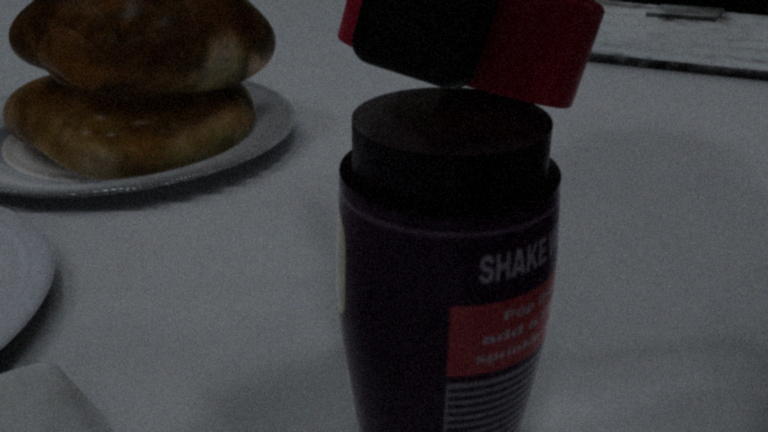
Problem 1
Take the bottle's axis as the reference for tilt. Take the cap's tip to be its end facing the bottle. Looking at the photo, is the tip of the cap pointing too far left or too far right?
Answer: It's pointing too far left.
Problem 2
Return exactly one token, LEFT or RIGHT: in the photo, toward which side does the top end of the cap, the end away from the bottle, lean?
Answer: RIGHT
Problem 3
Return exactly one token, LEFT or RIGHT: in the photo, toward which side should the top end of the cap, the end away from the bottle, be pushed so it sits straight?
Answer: LEFT
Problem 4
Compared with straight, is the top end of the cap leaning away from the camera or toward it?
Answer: Away
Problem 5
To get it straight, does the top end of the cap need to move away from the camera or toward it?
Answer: Toward
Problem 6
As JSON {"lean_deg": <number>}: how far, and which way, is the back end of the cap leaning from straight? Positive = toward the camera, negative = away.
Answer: {"lean_deg": -12}
